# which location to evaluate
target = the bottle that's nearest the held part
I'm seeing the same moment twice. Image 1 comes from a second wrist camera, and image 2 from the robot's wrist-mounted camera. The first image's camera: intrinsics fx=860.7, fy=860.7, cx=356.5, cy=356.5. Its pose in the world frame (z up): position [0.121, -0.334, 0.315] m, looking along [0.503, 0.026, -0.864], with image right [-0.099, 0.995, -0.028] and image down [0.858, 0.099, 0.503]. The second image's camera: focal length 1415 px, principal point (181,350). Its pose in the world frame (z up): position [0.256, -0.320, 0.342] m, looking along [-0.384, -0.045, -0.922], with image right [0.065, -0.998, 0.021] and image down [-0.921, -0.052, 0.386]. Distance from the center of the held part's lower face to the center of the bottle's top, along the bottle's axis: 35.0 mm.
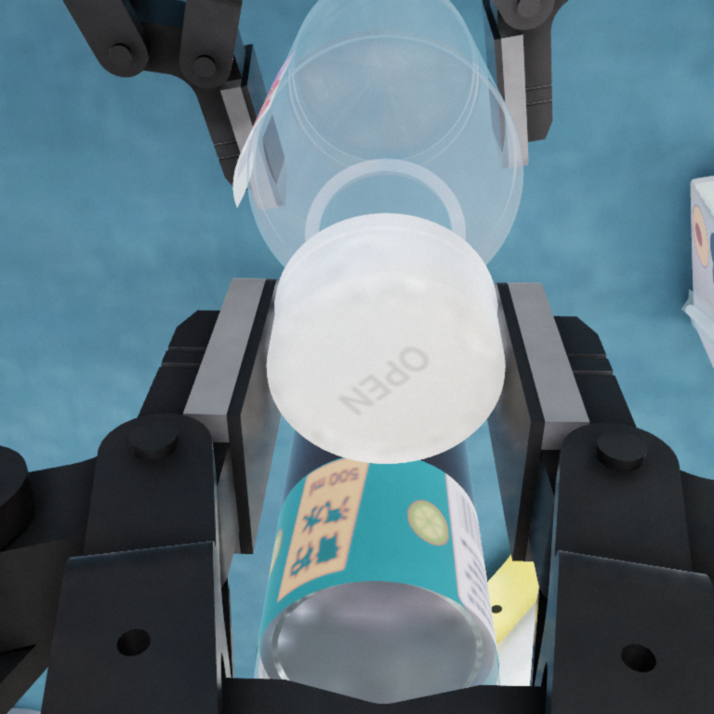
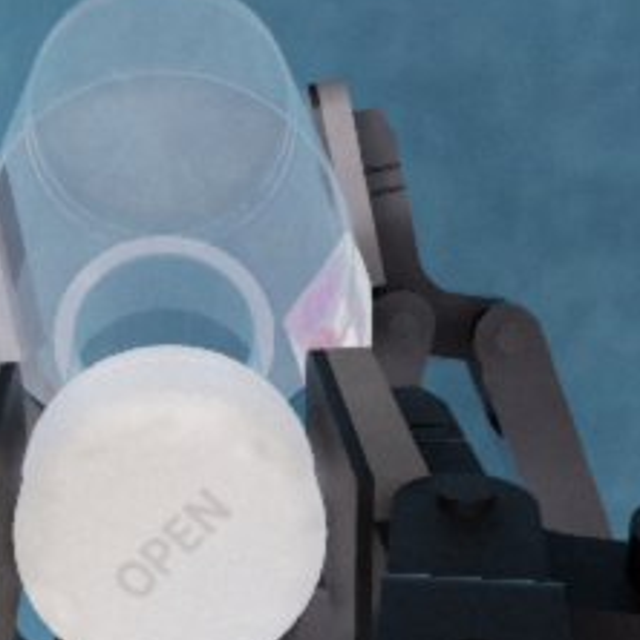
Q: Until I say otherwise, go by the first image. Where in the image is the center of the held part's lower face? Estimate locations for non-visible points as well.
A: (385,311)
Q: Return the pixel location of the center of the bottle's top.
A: (384,239)
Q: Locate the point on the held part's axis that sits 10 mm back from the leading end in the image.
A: (385,351)
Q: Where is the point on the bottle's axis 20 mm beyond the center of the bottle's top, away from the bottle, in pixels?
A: (384,285)
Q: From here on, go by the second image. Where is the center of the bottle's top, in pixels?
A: (165,344)
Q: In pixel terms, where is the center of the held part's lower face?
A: (168,484)
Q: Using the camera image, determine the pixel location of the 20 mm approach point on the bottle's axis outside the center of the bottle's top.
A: (167,406)
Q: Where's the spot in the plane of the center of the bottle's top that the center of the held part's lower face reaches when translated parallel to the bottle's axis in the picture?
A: (165,363)
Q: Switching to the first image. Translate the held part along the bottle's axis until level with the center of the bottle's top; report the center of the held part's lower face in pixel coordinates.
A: (385,225)
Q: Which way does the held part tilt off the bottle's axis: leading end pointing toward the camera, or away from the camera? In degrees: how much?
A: Toward, 7°
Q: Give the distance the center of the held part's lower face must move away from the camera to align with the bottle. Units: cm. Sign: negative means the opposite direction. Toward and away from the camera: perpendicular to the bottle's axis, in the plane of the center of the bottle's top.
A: +0.28
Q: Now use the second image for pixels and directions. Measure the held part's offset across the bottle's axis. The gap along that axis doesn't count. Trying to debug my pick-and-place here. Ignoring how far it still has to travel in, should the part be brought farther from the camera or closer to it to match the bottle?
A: Closer
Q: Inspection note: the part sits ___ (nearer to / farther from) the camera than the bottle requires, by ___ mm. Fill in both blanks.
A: Farther from, 2.8 mm
